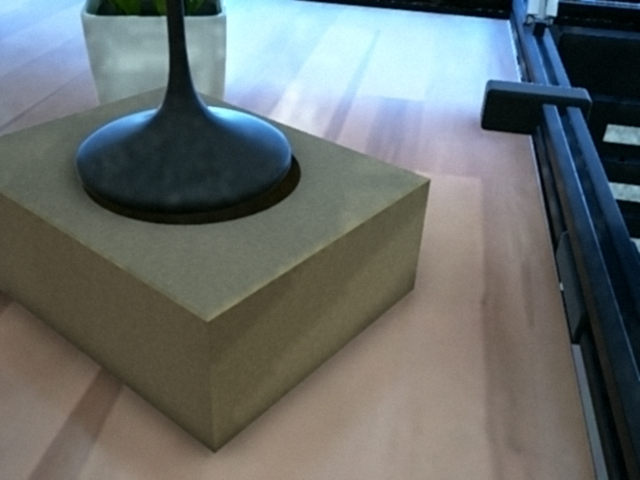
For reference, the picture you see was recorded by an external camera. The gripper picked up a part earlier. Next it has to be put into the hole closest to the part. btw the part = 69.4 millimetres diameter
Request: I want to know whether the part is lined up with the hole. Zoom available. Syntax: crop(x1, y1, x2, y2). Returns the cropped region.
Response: crop(0, 0, 390, 390)
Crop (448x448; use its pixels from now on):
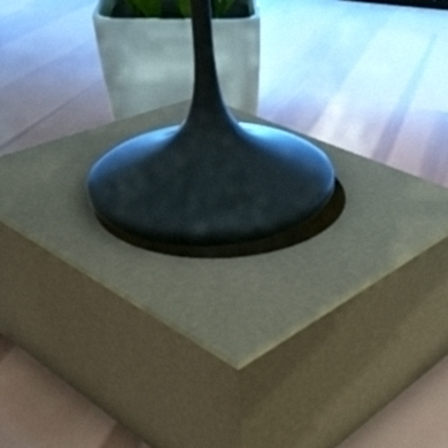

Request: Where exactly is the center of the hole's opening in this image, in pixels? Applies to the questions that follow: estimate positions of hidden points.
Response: (223, 194)

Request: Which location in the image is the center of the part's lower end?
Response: (214, 185)

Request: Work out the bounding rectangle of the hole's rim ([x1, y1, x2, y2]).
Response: [94, 146, 345, 258]

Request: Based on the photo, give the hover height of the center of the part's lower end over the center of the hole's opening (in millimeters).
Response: 1.0

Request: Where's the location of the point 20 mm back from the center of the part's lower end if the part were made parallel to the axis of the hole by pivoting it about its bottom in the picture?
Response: (210, 119)

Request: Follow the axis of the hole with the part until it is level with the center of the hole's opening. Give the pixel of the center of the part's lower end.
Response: (214, 188)

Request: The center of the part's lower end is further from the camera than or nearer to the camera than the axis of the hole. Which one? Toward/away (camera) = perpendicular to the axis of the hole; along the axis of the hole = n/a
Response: Further

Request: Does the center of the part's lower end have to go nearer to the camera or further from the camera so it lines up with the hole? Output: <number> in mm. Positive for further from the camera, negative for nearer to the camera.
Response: -4.3

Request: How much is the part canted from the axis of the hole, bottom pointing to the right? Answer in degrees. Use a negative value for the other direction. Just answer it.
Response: +1

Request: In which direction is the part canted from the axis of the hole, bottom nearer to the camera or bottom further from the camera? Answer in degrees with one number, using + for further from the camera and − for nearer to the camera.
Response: +1
